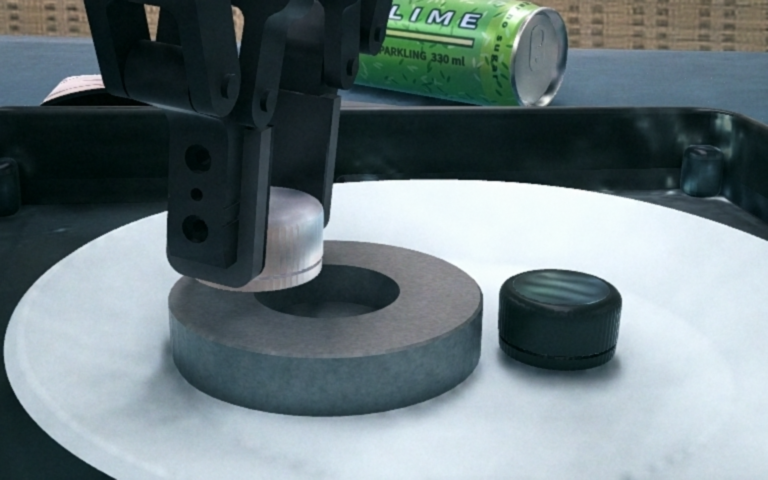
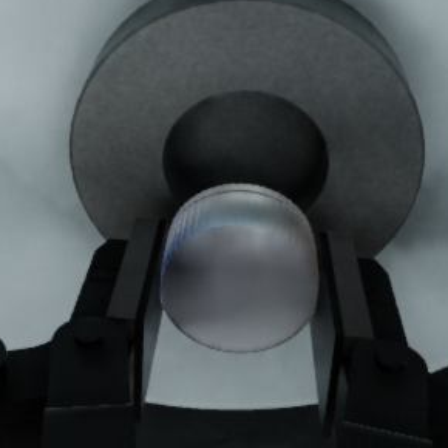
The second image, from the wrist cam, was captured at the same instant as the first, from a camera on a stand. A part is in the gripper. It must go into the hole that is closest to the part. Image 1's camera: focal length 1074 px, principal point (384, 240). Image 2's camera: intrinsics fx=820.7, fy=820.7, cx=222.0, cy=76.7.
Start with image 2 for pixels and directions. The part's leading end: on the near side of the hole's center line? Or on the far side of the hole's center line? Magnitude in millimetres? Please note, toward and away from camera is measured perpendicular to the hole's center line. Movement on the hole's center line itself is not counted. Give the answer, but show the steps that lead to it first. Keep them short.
Image 2: leading end at (240, 244), hole at (245, 164)
Image 1: leading end at (256, 268), hole at (326, 289)
Let g be the gap along the axis, d the offset away from image 2's camera, and s the offset to the right in image 2
s ≈ -0.3 mm
In image 2 it looks 17.5 mm out along the axis: 0.53 g + 0.85 d = 17.5
In image 1 it looks 5.2 mm out along the axis: 0.93 g + 0.13 d - 0.34 s = 5.2
Solving: g = 2.9 mm, d = 18.8 mm
=> Far side, 18.8 mm
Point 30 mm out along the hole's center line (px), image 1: (326, 170)
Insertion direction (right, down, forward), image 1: [-0.02, 0.95, 0.32]
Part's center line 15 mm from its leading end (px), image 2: (238, 289)
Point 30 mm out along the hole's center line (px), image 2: (242, 252)
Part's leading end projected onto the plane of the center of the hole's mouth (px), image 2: (240, 236)
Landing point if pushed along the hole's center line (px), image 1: (256, 279)
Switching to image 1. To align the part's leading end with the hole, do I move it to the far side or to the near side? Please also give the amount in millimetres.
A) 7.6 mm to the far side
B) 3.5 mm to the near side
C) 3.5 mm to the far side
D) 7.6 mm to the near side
D
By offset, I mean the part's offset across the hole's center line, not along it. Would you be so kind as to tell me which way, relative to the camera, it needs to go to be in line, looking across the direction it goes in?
Toward the camera
